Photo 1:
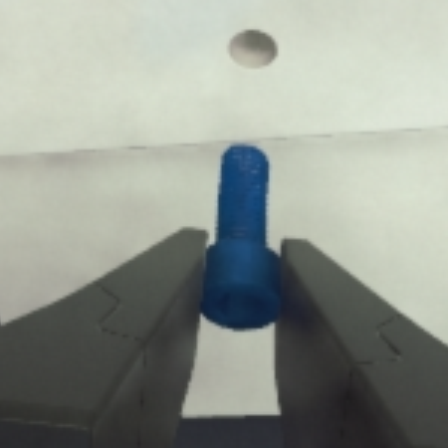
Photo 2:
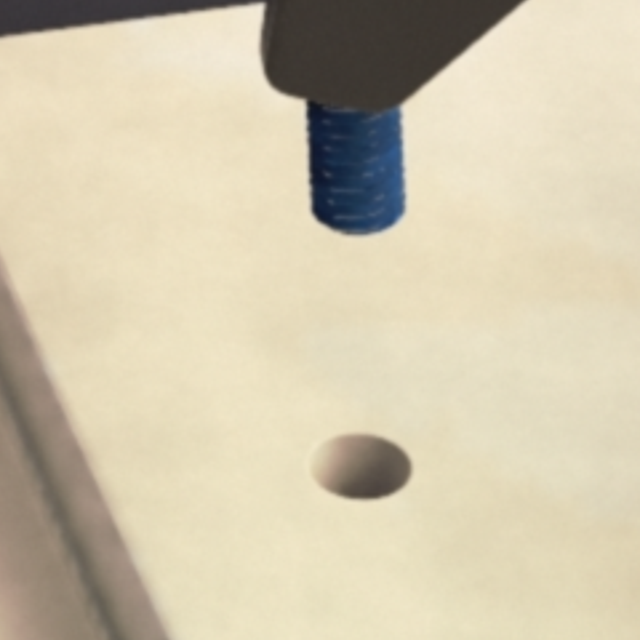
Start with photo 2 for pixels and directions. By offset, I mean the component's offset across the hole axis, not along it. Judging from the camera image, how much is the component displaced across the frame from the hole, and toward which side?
2 mm toward the left
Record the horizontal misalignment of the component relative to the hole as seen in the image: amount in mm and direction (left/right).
2 mm left
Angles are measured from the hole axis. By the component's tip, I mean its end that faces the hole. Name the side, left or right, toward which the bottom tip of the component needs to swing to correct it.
left
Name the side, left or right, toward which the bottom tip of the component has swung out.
right
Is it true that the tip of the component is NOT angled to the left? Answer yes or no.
yes
